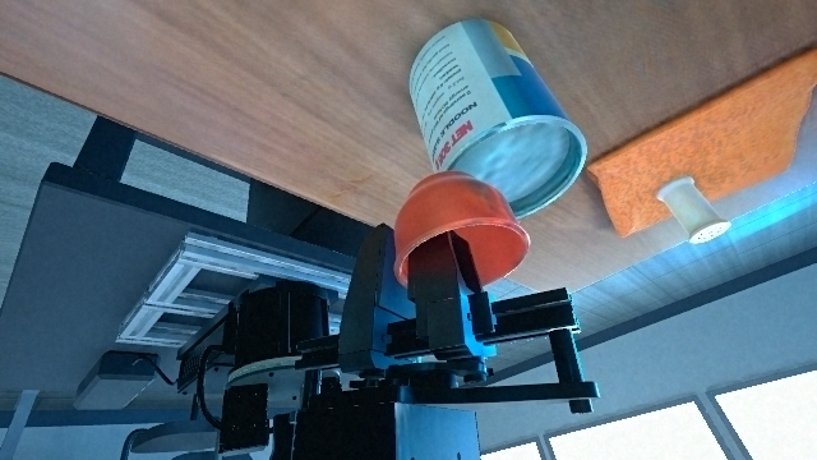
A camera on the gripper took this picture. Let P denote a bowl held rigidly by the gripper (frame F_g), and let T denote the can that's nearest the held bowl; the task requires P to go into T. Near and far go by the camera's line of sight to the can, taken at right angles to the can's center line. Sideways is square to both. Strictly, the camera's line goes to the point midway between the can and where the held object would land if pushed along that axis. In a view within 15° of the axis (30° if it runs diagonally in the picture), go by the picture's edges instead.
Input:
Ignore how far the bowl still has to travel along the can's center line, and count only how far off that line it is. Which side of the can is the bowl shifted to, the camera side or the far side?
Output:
The camera side, 20.2 mm.
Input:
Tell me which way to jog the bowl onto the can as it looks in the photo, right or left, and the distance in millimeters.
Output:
Right, 28.0 millimeters
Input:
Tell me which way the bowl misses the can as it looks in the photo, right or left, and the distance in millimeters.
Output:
Left, 28.0 millimeters
